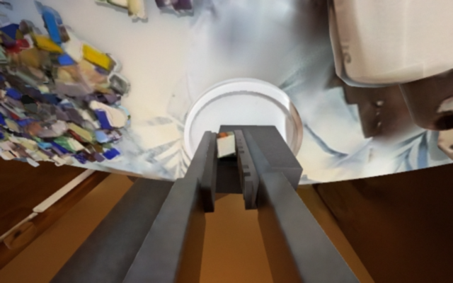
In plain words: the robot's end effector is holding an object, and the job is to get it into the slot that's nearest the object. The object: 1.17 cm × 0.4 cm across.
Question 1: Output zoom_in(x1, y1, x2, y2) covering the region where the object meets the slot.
zoom_in(180, 100, 280, 200)
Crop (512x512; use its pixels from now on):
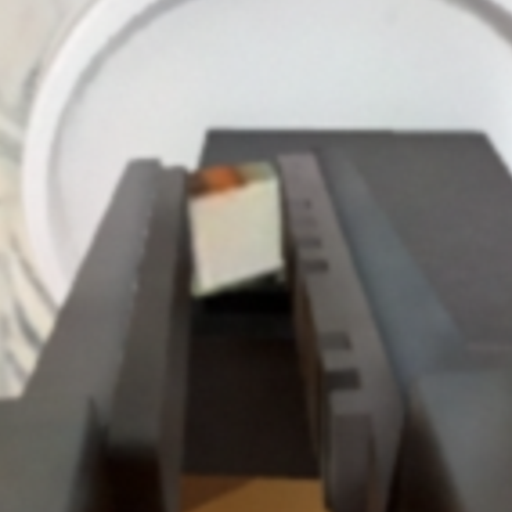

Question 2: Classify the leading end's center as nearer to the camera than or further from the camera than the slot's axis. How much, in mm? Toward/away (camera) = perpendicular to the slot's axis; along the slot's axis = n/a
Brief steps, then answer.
Leading end at (237, 279), slot at (251, 302)
Gap along the axis ≈ 3.7 mm
Pushed straight in, it lands at (238, 304)
Its miss has a component of 2.1 px nearer to the camera
Scale that way ≈ 4.77 px/mm
Offset = 2.1 / 4.77 = 0.4 mm
Answer: 0.4 mm nearer

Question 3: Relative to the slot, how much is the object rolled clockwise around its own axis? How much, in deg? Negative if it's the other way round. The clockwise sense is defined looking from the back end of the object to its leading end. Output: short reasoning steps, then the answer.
Across its leading end, its midline runs from (190, 287) to (283, 271)
Matched to the slot, that would run from (189, 277) to (286, 280)
So it's rolled about 20° anticlockwise
Answer: -20

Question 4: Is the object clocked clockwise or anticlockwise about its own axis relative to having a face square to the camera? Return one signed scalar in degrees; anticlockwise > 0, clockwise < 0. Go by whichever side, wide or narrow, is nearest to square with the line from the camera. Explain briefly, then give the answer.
Across its leading end, its midline runs from (190, 287) to (283, 271)
Square to the camera, that would run from (189, 279) to (286, 278)
So it's rolled about 16° anticlockwise
Answer: 16

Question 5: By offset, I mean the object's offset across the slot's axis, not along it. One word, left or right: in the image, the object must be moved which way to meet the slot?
right

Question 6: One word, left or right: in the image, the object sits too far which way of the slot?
left

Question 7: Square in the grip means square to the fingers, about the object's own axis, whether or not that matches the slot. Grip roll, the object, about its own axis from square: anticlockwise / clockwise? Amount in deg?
15° anticlockwise
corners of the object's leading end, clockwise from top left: (186, 278), (278, 262), (289, 280), (194, 296)
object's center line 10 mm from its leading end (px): (237, 206)
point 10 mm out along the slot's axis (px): (251, 232)
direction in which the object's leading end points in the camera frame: [0.01, 0.88, 0.48]
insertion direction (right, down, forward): [0.01, 0.88, 0.48]
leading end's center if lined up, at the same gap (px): (251, 277)
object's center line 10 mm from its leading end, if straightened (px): (236, 206)
